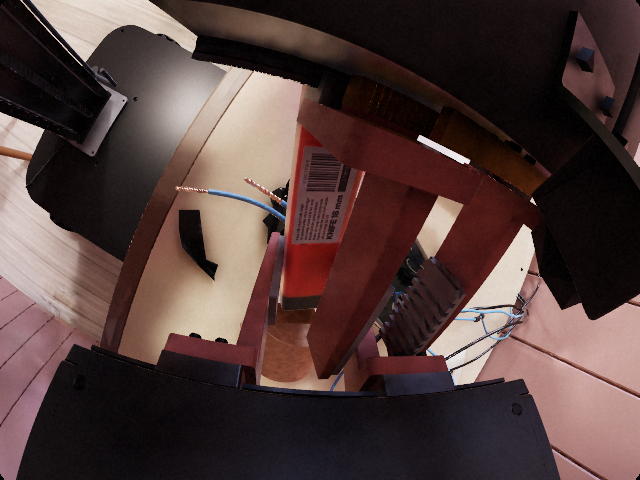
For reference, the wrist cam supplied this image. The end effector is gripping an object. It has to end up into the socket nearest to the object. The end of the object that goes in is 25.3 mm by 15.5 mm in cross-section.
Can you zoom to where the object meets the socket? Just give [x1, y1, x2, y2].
[210, 170, 400, 360]
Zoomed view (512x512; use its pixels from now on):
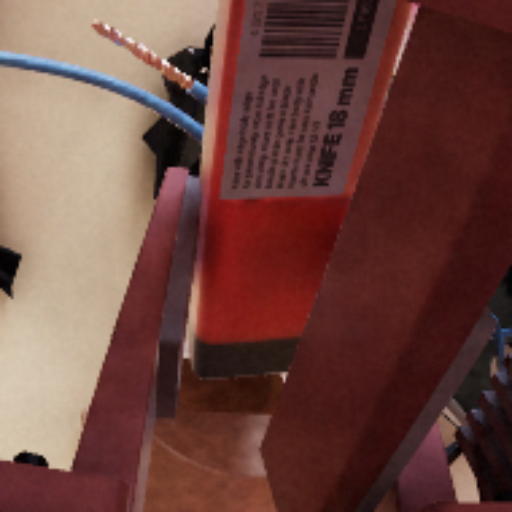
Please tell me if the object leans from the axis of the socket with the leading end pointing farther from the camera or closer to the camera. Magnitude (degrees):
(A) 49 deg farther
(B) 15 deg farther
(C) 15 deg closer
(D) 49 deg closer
B
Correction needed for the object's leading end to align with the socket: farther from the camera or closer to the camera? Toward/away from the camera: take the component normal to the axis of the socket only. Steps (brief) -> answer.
Leading end at (243, 352), socket at (233, 386)
Gap along the axis ≈ 9.5 mm
Pushed straight in, it lands at (232, 380)
Its miss has a component of 4.8 px farther from the camera
Scale that way ≈ 3.0 px/mm
Offset = 4.8 / 3.0 = 1.6 mm
Final answer: closer
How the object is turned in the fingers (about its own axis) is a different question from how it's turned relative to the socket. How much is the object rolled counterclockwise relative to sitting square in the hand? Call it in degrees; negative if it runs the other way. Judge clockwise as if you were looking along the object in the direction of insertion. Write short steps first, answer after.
Across its leading end, its midline runs from (190, 356) to (296, 347)
Square in the fingers, that would run from (190, 346) to (297, 357)
So it's rolled about 13° counterclockwise
Final answer: +13
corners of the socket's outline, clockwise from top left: (174, 356), (278, 364), (294, 415), (183, 410)
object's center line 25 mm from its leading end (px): (257, 281)
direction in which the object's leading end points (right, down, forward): [-0.16, 0.72, 0.67]
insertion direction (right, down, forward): [-0.32, 0.82, 0.47]
